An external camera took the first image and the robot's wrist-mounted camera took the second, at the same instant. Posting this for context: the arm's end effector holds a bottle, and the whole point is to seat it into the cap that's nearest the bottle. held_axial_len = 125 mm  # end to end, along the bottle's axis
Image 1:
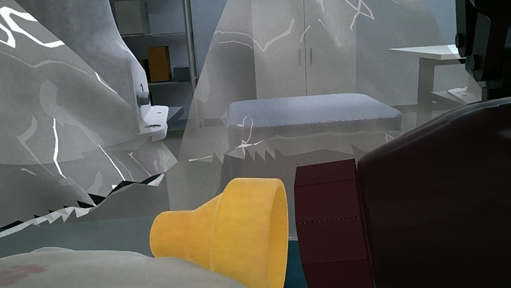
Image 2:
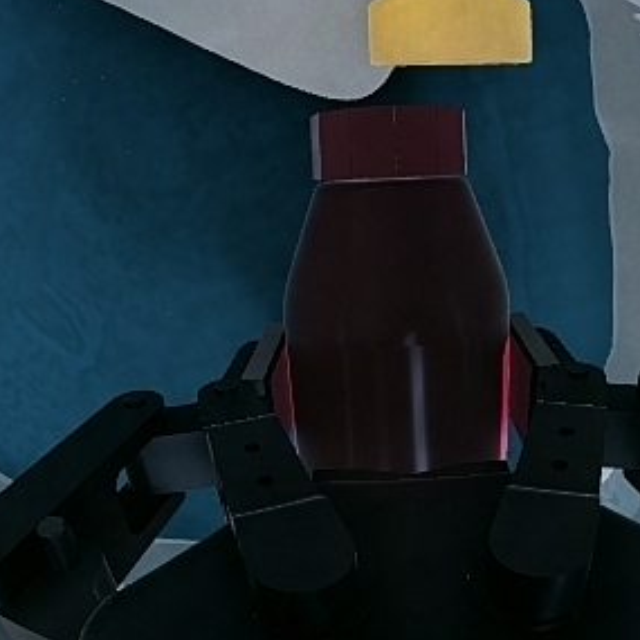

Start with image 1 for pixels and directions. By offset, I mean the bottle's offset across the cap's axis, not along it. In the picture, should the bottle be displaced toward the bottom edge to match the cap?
Yes

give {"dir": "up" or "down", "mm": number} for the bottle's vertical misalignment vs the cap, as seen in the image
{"dir": "up", "mm": 4.1}

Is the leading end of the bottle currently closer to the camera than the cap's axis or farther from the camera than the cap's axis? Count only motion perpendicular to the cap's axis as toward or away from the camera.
closer

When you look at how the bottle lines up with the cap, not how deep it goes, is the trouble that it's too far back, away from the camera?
No

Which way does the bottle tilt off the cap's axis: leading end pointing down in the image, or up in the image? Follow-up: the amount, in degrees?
down, 8 deg

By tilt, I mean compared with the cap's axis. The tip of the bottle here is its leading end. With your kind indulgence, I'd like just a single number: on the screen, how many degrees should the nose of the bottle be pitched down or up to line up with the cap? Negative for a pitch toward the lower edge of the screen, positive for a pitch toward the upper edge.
+8°

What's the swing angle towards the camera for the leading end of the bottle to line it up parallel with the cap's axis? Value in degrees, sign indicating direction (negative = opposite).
+4
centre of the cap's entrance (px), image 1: (279, 242)
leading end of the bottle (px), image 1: (308, 229)
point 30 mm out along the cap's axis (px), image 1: (370, 247)
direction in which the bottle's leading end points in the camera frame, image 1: [-0.95, 0.15, 0.26]
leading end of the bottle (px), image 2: (387, 113)
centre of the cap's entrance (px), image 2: (451, 63)
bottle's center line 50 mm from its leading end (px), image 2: (396, 316)
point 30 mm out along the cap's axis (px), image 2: (453, 173)
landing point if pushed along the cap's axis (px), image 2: (385, 63)
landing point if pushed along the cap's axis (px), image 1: (266, 227)

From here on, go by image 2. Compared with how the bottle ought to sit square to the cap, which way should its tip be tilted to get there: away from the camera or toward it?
Toward it
